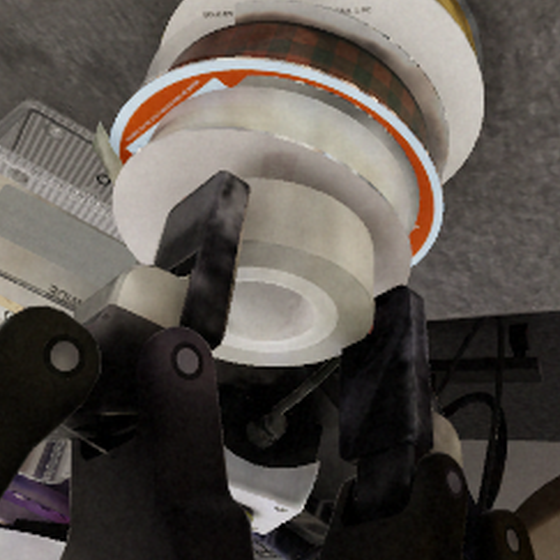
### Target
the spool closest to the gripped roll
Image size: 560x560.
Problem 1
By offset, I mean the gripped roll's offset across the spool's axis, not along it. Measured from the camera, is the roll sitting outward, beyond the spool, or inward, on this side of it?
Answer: Inward
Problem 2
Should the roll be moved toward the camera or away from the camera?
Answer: away from the camera
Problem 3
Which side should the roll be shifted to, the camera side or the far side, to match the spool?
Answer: The far side, 9.0 mm.
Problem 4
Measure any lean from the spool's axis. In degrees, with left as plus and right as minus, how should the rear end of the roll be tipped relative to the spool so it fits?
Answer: +8°
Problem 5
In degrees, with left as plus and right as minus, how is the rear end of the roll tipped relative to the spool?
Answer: -8°
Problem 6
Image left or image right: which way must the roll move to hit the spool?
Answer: Image left
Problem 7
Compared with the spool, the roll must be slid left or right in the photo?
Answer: Left
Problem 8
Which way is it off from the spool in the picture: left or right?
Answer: Right
